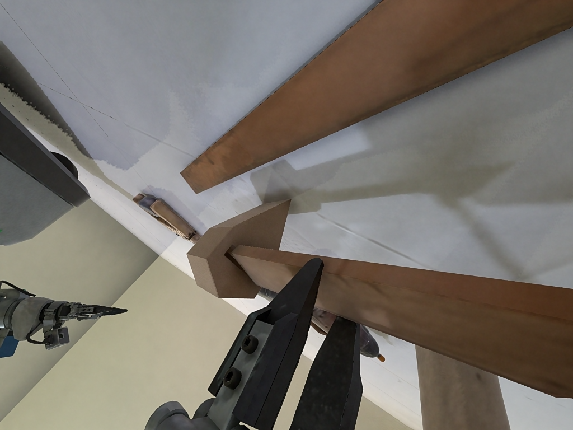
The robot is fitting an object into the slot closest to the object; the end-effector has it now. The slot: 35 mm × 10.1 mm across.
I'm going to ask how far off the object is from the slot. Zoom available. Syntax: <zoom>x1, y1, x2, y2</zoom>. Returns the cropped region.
<zoom>190, 170, 380, 360</zoom>
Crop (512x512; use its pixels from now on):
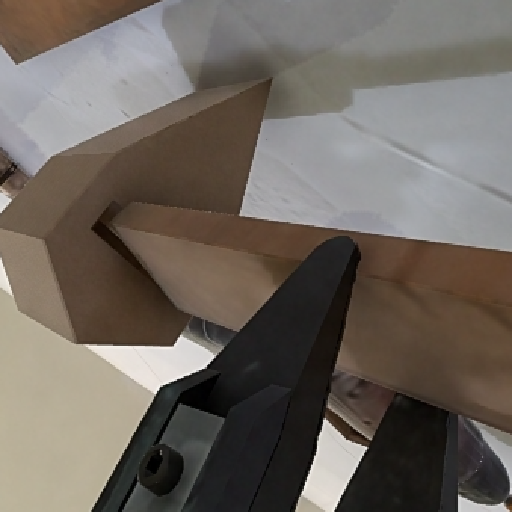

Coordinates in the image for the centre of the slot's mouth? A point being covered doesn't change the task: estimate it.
(144, 252)

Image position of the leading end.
(153, 255)

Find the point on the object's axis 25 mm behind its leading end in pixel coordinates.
(202, 268)

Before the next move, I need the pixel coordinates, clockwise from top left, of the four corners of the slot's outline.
(113, 199), (194, 273), (174, 302), (90, 228)

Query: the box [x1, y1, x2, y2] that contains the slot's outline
[90, 199, 194, 302]

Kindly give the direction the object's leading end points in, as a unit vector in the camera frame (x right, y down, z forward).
[-0.63, 0.04, 0.78]

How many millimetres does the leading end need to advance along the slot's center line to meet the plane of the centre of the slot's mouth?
3 mm

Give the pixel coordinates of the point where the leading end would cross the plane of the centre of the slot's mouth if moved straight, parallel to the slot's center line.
(149, 254)

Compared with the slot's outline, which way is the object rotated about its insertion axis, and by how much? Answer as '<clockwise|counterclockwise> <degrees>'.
clockwise 9

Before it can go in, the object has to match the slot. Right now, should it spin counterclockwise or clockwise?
counterclockwise

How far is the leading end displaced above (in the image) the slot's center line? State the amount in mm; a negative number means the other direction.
0

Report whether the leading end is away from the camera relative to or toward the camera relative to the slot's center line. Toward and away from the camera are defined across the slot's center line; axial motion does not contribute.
Away

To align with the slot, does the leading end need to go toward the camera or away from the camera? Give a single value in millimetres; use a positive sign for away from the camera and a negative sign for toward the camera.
-2

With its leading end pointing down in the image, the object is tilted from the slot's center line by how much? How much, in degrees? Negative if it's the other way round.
-1

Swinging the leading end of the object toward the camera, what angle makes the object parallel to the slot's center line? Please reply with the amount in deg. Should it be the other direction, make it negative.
-1

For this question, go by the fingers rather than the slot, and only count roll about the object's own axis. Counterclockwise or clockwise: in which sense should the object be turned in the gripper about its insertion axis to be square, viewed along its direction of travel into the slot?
Counterclockwise

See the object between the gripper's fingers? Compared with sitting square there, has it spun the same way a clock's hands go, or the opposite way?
It has spun the same way as a clock's hands, by 9°.
